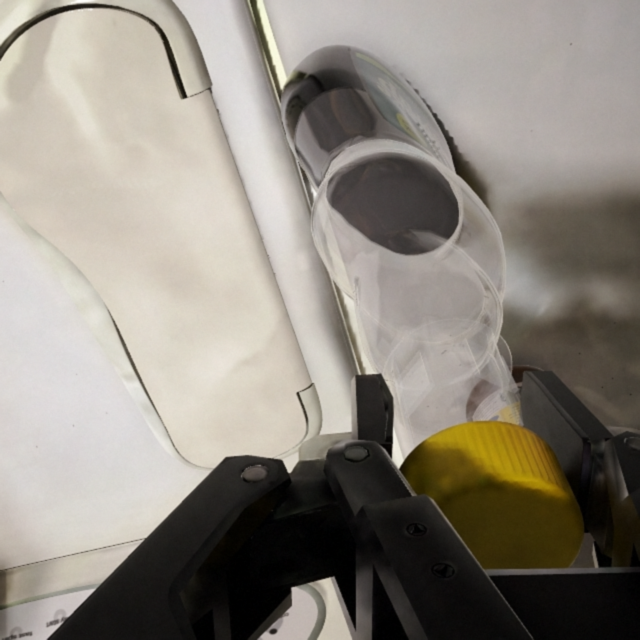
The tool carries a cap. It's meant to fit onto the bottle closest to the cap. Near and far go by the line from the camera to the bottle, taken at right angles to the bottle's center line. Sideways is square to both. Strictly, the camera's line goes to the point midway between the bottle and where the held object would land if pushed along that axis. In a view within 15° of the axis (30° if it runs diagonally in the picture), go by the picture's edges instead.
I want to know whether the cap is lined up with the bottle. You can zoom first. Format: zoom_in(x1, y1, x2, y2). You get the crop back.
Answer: zoom_in(340, 300, 640, 600)
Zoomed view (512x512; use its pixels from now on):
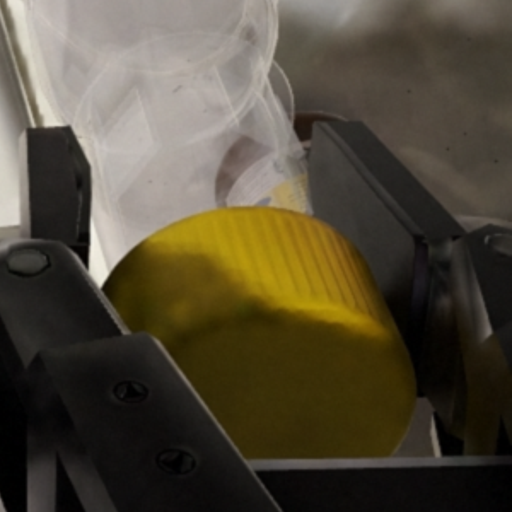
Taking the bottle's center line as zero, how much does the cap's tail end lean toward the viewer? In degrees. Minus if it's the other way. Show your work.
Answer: If it were straight, the cap would be seen about 49° from end-on
It's seen about 45° from end-on
Its tail end leans 49 - 45 = 4° toward the viewer, so its leading end points away from the viewer
Answer: 4
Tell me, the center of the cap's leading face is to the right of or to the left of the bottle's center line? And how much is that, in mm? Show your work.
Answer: Leading end at (232, 316), bottle at (210, 207)
Gap along the axis ≈ 19.5 mm
Pushed straight on, it lands at (197, 210)
Its miss has a component of 13.3 px to the left
Scale that way ≈ 7.35 px/mm
Offset = 13.3 / 7.35 = 1.8 mm
Answer: left, 1.8 mm
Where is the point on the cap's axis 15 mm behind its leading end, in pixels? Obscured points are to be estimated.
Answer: (261, 410)
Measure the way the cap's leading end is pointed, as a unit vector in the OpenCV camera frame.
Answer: [-0.01, -0.48, 0.87]
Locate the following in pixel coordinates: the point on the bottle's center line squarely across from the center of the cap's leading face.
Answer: (247, 313)
